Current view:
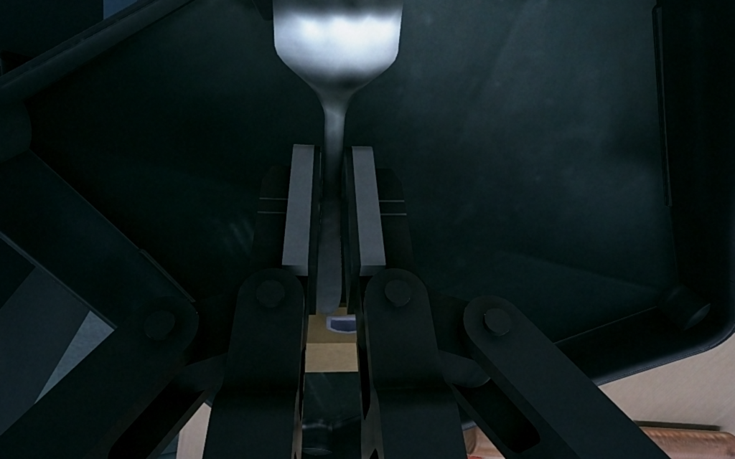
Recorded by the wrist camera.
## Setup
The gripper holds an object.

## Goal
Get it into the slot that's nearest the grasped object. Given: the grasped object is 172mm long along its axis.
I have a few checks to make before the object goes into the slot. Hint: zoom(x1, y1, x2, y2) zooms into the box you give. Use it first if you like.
zoom(260, 210, 410, 360)
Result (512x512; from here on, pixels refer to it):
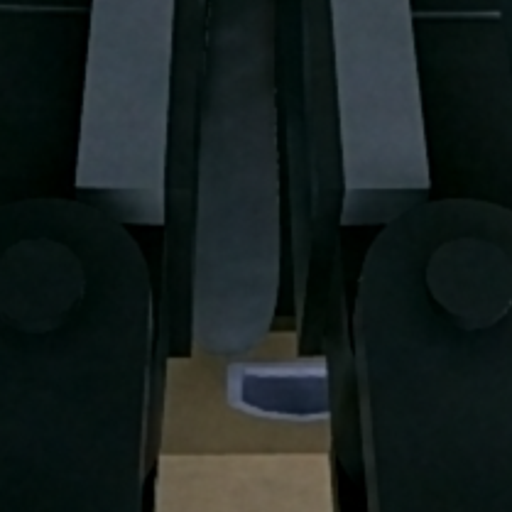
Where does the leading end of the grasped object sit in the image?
x=228, y=349
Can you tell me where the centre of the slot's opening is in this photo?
x=300, y=391
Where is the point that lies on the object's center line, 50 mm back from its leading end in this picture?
x=238, y=141
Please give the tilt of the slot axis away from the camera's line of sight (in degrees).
22°
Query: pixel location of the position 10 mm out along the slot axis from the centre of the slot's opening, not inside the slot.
x=306, y=360
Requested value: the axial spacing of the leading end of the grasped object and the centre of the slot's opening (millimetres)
4 mm
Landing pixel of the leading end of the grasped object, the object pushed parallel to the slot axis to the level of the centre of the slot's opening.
x=227, y=361
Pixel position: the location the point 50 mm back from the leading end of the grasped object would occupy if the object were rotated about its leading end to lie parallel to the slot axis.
x=247, y=145
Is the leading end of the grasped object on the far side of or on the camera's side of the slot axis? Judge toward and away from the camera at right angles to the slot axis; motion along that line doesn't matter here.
Far side
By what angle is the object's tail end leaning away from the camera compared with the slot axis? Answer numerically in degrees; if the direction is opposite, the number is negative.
0
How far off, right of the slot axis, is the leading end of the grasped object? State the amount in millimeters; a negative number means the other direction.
-10
